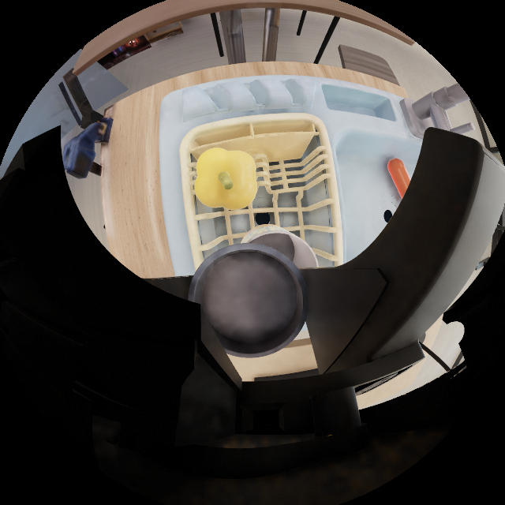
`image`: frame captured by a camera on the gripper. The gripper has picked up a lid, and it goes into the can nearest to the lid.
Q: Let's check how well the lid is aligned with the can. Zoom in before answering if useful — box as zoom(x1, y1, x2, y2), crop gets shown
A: zoom(140, 160, 370, 390)
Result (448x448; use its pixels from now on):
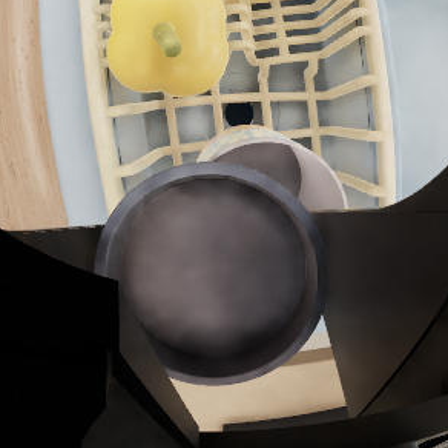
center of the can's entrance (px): x=265, y=226
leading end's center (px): x=211, y=273
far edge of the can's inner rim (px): x=273, y=298
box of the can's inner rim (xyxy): [181, 142, 345, 299]
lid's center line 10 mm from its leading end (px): x=209, y=283
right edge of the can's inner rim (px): x=346, y=213
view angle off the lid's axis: 17°
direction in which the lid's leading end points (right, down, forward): [0.04, -0.02, 1.00]
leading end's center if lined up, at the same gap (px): x=274, y=250
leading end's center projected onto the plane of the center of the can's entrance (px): x=213, y=246
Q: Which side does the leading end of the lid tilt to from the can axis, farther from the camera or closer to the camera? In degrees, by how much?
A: 11° farther
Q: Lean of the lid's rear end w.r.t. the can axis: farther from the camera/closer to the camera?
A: closer
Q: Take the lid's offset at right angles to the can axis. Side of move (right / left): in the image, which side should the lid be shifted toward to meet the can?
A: Right
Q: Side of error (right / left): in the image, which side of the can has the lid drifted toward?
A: Left
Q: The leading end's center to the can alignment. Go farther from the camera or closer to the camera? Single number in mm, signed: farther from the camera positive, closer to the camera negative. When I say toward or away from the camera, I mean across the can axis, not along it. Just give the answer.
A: -5
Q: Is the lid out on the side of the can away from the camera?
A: Yes
